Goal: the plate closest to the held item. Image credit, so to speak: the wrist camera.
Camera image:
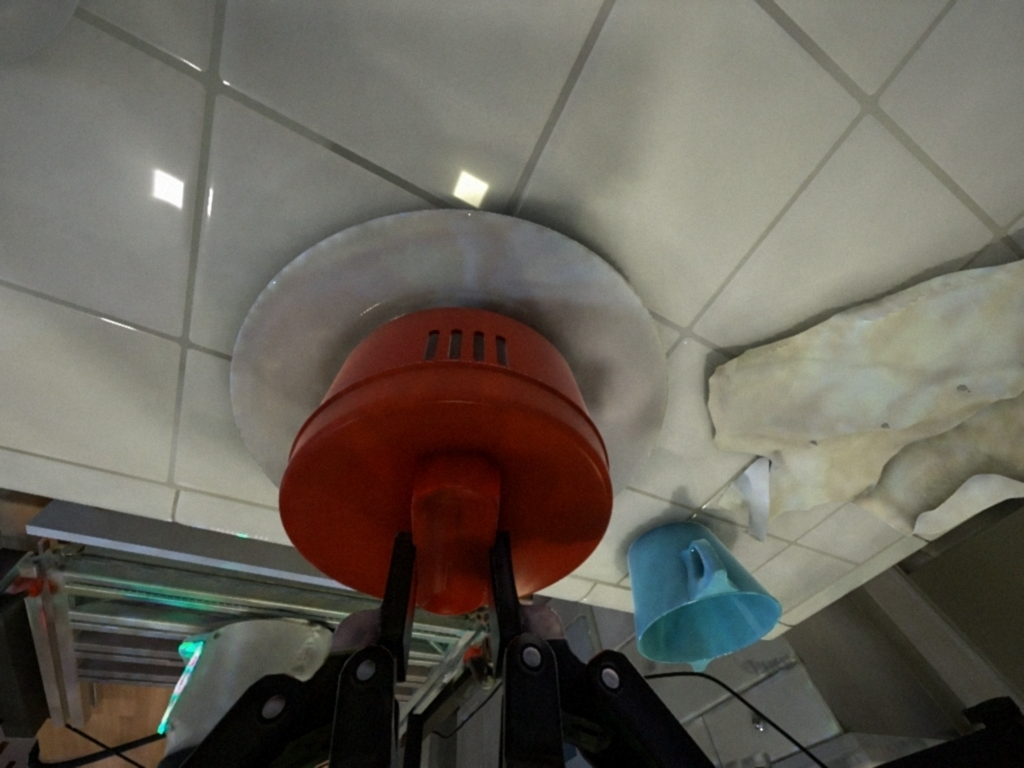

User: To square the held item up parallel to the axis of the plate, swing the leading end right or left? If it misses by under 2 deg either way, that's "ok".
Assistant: ok
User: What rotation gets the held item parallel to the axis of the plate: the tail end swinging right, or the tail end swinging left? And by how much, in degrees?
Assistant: 1 deg right
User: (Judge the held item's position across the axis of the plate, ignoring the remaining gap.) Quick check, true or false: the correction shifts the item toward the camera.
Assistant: False
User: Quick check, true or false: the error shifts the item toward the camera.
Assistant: True
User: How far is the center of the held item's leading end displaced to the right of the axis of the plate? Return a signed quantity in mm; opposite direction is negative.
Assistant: 1.6
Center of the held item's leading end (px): (462, 420)
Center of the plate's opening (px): (458, 432)
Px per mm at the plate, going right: 2.0
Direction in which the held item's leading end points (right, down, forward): [-0.07, -0.56, 0.83]
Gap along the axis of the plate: 2.4 mm
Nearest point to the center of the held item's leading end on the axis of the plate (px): (458, 435)
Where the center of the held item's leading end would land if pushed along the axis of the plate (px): (462, 417)
